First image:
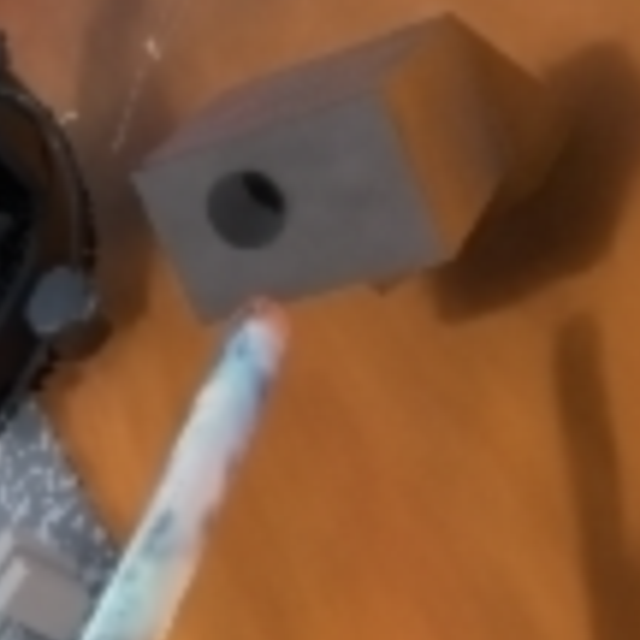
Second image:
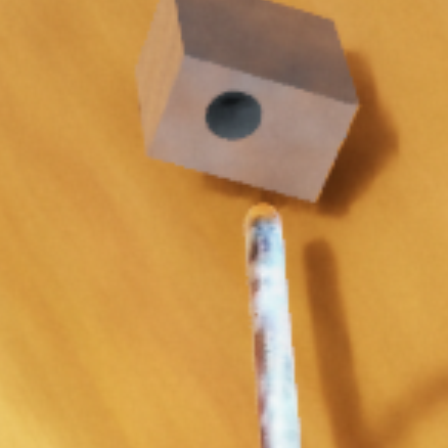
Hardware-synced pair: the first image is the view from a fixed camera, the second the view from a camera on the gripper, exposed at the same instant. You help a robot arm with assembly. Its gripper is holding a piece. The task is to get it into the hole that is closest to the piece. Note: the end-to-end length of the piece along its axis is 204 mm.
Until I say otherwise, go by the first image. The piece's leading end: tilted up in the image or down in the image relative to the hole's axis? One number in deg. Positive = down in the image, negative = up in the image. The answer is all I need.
-8
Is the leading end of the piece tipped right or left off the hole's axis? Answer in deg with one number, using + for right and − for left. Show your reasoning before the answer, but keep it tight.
Leading end at (263,317)
30 mm back along its center line: (208,494)
If it were straight, that would be at (160,445)
The difference has a component of 50.1 px right
At about 10.03 px/mm, that's 50.1 / 10.03 = 5.0 mm
Its tail end leans asin(5.0 / 30) = 10° that way, so its leading end points left
So: -10
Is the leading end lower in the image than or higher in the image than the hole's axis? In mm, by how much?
Lower, 3.5 mm
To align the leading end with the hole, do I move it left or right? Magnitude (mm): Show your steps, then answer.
Leading end at (263,317), hole at (246,210)
Gap along the axis ≈ 18.6 mm
Pushed straight in, it lands at (315,253)
Its miss has a component of 73.2 px right
Scale that way ≈ 8.16 px/mm
Offset = 73.2 / 8.16 = 9.0 mm
So: Left, 9.0 mm
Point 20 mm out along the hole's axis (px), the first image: (185,275)
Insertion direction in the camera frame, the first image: [0.48, -0.45, 0.75]
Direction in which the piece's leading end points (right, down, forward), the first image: [0.32, -0.60, 0.73]
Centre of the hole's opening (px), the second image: (233,116)
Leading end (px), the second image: (261,213)
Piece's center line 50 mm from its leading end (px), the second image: (292,433)
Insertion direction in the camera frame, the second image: [-0.10, -0.71, 0.69]
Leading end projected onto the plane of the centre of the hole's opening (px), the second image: (250,159)
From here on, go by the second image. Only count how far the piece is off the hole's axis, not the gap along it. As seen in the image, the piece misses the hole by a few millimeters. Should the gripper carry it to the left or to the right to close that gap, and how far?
To the left, 1.4 mm
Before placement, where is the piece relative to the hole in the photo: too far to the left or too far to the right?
It's too far to the right.
